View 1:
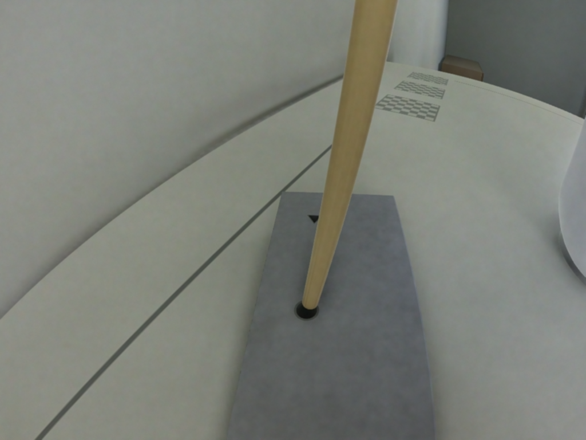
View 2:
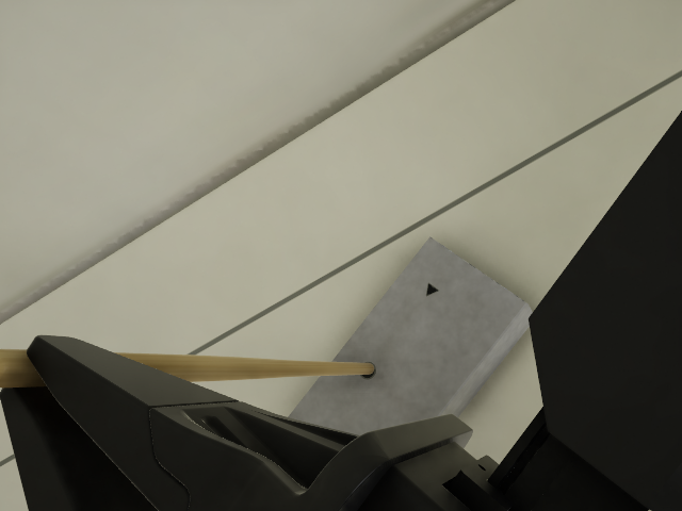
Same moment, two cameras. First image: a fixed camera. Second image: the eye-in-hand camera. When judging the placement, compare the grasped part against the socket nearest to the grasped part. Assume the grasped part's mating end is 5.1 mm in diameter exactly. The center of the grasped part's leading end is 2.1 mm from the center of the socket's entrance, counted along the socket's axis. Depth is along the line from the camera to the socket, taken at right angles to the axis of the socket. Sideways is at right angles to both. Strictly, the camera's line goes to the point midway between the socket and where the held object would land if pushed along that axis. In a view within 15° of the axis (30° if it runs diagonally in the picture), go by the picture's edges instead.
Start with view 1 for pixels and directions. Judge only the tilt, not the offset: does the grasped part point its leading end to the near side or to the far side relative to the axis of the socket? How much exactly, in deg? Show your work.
If it were straight, the grasped part would be seen about 34° from end-on
It's seen about 26° from end-on
Its tail end leans 34 - 26 = 8° to the near side, so its leading end points to the far side
Answer: 8 deg to the far side
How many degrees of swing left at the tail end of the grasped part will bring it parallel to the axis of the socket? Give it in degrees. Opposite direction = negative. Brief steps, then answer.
Leading end at (309, 303)
50 mm back along its center line: (340, 179)
If it were straight, that would be at (308, 157)
The difference has a component of 29.6 px right
At about 5.29 px/mm, that's 29.6 / 5.29 = 5.6 mm
Its tail end leans asin(5.6 / 50) = 6° that way, so its leading end points left
Answer: 6
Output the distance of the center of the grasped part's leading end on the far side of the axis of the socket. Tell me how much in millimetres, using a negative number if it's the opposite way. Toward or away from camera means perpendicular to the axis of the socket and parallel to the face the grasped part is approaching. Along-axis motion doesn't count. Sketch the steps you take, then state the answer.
View 1: leading end at (309, 303), socket at (306, 310)
View 2: leading end at (369, 368), socket at (367, 370)
Let g be the gap along the axis, d the offset away from view 1's camera, and s the offset to the right in view 1
s ≈ 1.0 mm
In view 1 it looks 2.2 mm out along the axis: 0.54 g + 0.84 d - 0.01 s = 2.2
In view 2 it looks -1.1 mm across the axis (down is positive): -0.99 d + 0.13 s = -1.1
Solving: g = 2.2 mm, d = 1.2 mm
Answer: 1.2
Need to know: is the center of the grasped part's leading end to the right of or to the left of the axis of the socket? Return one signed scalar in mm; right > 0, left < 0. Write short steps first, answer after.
Leading end at (309, 303), socket at (306, 310)
Gap along the axis ≈ 2.1 mm
Pushed straight in, it lands at (309, 306)
Its miss has a component of 3.2 px right
Scale that way ≈ 3.15 px/mm
Offset = 3.2 / 3.15 = 1.0 mm
Answer: 1.0
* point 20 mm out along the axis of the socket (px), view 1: (306, 269)
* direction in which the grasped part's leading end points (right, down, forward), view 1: [-0.07, 0.66, 0.74]
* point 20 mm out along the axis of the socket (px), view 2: (351, 362)
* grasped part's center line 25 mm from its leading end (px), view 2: (348, 368)
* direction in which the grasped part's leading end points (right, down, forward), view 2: [0.37, 0.15, 0.92]
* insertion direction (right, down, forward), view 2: [0.38, 0.33, 0.87]
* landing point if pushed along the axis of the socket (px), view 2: (370, 369)
